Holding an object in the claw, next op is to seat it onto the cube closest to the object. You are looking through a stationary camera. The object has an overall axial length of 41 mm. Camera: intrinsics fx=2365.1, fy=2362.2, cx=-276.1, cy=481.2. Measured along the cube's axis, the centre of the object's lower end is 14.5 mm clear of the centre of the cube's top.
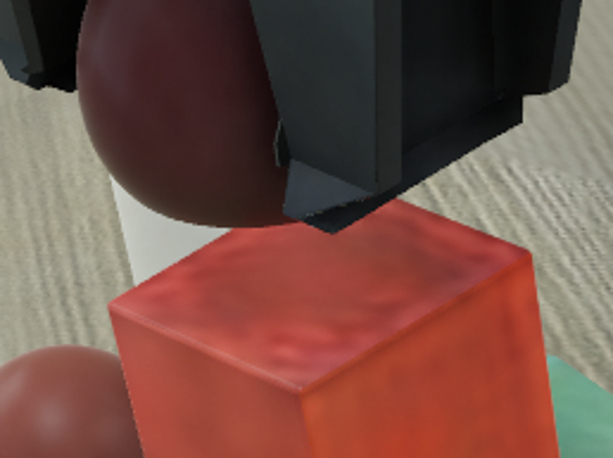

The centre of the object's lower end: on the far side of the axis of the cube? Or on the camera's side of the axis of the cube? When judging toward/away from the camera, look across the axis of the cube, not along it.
Camera's side

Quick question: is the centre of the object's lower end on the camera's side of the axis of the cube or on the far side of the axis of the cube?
Camera's side

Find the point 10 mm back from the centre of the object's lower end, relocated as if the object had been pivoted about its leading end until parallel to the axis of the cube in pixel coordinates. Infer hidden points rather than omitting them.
[250, 51]

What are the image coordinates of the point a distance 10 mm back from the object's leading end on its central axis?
[258, 52]

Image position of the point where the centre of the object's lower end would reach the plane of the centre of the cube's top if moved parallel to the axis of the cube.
[293, 282]

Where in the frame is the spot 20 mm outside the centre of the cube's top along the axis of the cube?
[277, 85]

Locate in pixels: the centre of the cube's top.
[312, 271]

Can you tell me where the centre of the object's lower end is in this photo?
[268, 148]

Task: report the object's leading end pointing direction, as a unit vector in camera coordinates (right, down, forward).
[0.23, 0.78, 0.58]

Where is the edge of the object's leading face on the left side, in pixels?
[109, 172]

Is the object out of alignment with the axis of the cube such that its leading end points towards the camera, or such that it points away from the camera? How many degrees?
4° away

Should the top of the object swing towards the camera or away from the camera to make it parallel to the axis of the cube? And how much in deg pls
4° away

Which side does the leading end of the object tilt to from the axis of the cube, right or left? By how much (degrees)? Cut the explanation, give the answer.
4° left

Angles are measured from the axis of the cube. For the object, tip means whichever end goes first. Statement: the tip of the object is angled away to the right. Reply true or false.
false
